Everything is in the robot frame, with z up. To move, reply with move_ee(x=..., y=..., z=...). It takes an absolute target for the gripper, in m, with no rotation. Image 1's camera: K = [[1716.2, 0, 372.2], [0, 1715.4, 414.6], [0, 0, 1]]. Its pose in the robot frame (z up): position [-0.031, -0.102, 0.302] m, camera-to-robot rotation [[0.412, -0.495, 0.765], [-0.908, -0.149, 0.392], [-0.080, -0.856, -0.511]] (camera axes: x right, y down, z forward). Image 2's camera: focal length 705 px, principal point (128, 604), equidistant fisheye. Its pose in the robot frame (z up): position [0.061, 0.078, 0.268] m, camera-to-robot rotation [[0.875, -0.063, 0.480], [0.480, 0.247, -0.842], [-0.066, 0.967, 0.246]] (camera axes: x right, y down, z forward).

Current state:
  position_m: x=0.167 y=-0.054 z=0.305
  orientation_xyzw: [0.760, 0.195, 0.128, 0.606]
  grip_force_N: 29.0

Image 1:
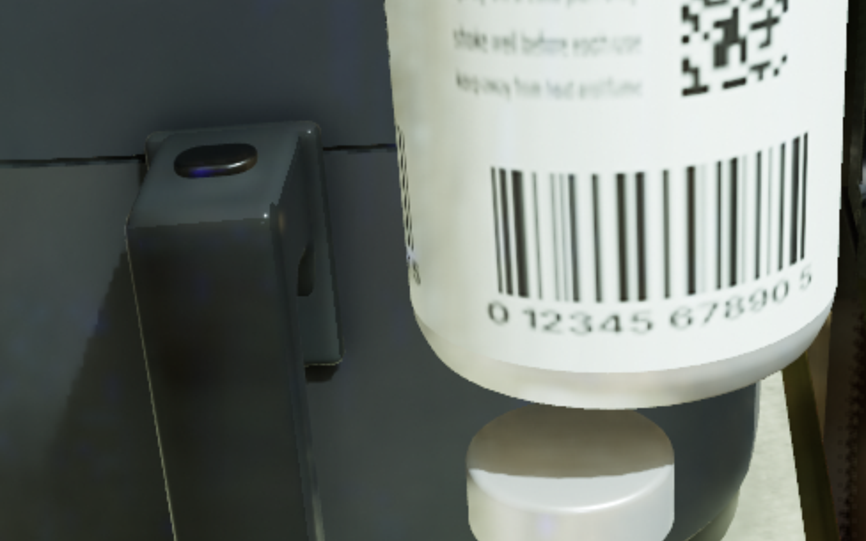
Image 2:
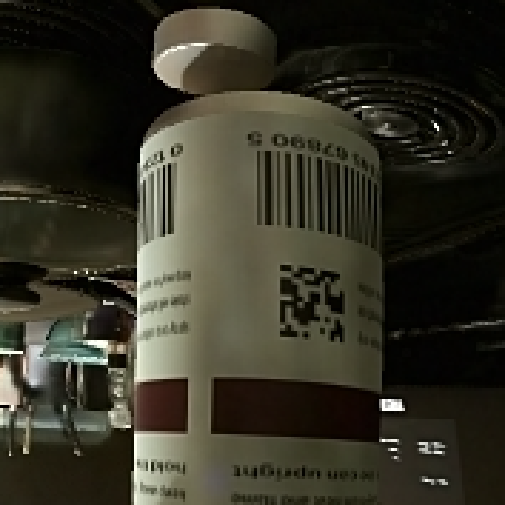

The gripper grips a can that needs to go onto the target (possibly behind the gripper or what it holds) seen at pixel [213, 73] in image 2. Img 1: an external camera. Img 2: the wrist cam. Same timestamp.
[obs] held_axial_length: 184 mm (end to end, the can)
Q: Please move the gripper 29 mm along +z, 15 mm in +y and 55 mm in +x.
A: move_ee(x=0.222, y=-0.039, z=0.334)

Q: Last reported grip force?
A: 29.0 N
